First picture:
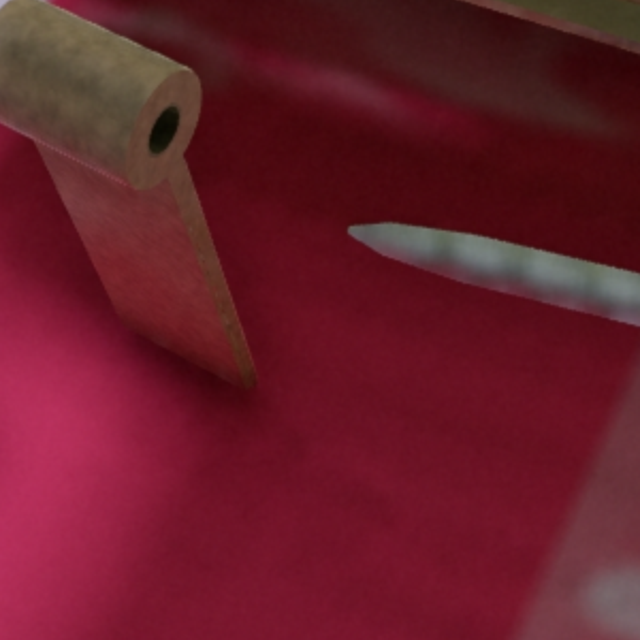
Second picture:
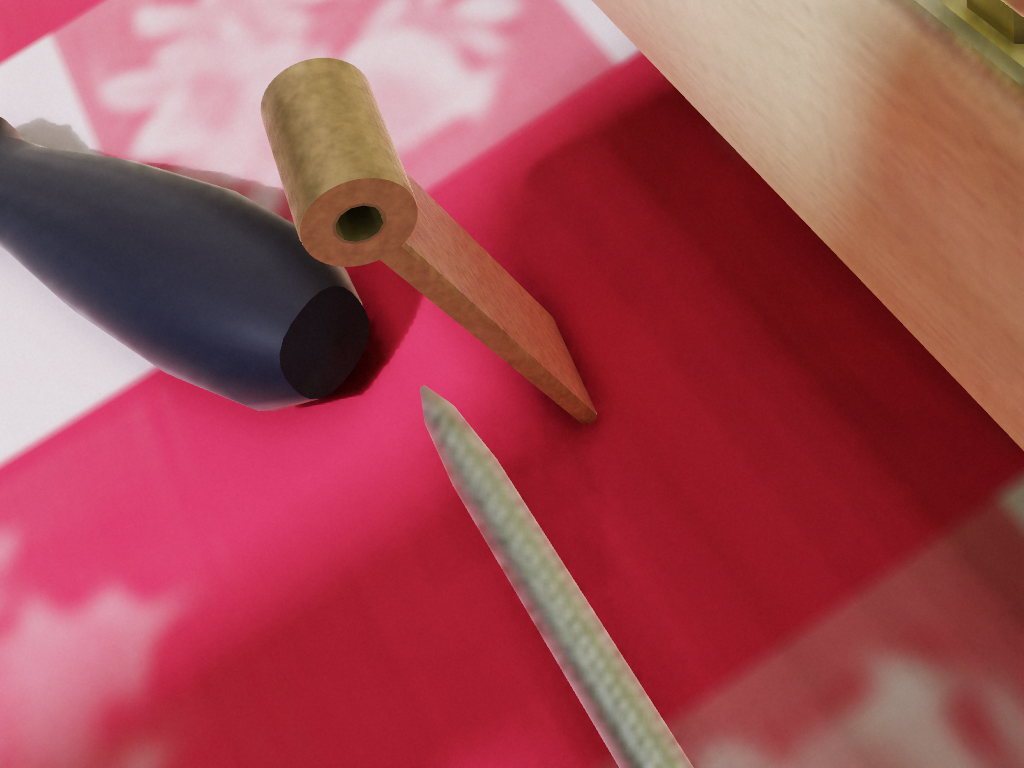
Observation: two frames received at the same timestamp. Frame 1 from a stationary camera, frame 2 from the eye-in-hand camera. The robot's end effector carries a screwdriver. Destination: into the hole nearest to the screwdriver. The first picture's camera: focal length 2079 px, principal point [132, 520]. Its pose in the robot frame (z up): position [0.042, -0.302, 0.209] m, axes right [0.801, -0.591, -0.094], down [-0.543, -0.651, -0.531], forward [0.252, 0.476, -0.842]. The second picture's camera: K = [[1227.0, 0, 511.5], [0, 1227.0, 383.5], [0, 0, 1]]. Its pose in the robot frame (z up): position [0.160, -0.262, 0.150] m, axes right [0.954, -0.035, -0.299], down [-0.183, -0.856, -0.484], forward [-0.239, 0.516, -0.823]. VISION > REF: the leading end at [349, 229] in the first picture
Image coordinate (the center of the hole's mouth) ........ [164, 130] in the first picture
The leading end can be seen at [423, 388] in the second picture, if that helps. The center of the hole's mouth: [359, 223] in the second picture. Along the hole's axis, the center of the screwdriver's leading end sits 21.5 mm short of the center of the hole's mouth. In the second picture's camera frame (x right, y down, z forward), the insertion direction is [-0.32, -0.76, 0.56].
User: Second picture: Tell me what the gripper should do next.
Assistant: Tilt the screwdriver's tail end 9 degrees to the left and 8 degrees away from the viewer, pivoting on its leading end. Move the screwdriver 0.0016 m toward the viewer. Then slide it straight in.
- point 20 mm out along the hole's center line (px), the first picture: [335, 213]
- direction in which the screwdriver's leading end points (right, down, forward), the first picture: [-0.88, -0.28, 0.39]
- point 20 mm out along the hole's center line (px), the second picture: [411, 368]
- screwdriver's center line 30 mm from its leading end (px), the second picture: [568, 623]
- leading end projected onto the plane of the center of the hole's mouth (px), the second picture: [367, 232]
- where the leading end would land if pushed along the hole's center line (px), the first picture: [166, 141]
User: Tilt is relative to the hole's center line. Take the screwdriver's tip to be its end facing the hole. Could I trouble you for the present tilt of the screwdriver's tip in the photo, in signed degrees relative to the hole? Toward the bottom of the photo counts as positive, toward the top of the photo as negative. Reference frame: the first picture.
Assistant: +11°
